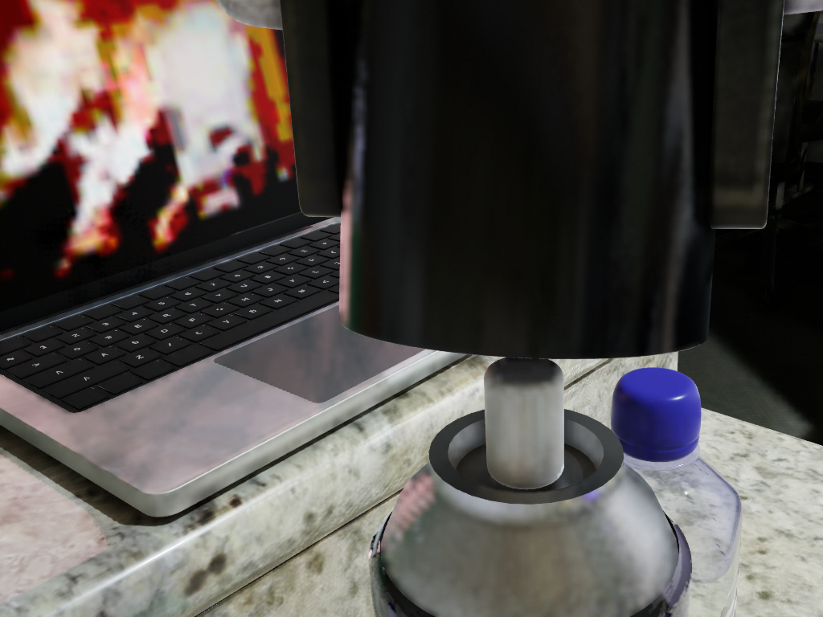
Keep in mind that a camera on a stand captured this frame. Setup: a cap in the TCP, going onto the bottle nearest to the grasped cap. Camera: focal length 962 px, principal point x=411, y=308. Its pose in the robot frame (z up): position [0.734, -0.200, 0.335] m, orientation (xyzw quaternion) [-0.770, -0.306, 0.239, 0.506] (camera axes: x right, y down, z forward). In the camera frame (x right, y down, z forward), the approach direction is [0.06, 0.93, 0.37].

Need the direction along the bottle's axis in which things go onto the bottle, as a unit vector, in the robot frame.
[0.00, 0.00, -1.00]

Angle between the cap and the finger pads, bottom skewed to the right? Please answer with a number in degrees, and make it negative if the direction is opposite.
-1

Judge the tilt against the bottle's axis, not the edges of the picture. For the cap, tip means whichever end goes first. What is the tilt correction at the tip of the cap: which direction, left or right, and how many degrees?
Right, 3°

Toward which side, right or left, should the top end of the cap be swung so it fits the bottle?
left

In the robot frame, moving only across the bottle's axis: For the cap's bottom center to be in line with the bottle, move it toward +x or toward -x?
-x

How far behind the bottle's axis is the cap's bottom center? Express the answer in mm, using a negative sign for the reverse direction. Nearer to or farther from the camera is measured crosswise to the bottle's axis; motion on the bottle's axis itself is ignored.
-3.8

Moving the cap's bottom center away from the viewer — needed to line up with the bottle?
Yes

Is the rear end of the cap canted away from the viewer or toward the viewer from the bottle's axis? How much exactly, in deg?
14° away

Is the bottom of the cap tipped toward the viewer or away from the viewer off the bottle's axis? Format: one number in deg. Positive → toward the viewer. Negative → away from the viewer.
14
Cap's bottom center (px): x=519, y=323
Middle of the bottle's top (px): x=524, y=368
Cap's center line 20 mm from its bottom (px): x=526, y=182
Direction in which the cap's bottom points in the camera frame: [-0.03, 0.99, 0.15]
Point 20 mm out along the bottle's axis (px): x=522, y=241
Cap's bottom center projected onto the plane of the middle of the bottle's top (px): x=520, y=379
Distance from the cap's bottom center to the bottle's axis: 3.8 mm
